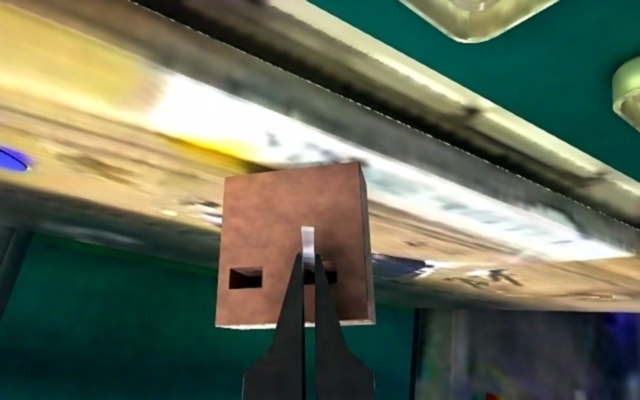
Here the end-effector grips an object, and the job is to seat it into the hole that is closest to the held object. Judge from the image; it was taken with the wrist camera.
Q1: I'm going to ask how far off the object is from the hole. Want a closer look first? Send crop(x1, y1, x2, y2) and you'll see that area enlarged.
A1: crop(240, 190, 360, 310)
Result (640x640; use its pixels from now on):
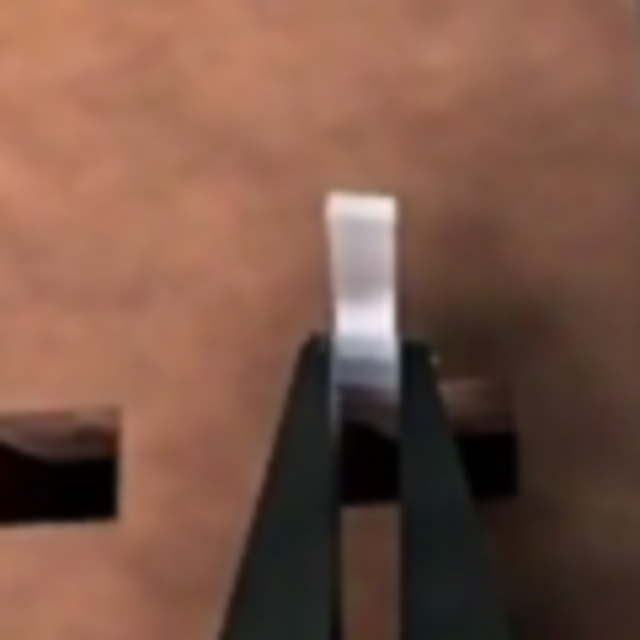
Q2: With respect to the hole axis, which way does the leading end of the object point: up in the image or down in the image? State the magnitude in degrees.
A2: 5° down
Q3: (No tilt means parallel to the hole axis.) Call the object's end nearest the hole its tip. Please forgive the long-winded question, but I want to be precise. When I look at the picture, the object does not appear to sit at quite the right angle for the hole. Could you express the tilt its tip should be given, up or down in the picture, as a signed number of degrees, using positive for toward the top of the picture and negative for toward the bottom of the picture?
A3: +5°
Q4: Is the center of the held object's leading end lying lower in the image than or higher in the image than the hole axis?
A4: higher
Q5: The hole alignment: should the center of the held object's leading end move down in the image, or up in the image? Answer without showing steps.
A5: down
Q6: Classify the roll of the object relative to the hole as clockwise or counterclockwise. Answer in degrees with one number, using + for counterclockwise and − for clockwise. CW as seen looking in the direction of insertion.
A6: -5
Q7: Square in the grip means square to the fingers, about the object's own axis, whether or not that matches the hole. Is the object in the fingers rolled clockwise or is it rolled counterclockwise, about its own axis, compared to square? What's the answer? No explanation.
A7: clockwise
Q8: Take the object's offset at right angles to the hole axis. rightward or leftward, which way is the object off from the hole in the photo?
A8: leftward
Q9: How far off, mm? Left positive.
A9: 1.9 mm
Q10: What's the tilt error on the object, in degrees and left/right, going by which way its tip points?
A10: 13° left
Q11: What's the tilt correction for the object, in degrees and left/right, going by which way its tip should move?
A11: 13° right
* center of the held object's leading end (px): [369, 401]
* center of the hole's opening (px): [419, 442]
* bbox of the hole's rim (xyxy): [324, 377, 517, 507]
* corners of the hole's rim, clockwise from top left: [324, 390], [513, 377], [517, 496], [325, 507]
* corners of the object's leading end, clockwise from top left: [309, 375], [432, 383], [429, 426], [305, 418]
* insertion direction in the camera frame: [0.22, 0.34, 0.91]
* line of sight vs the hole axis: 16°
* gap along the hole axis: 4.4 mm
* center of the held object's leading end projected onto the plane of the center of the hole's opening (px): [387, 415]
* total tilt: 14°
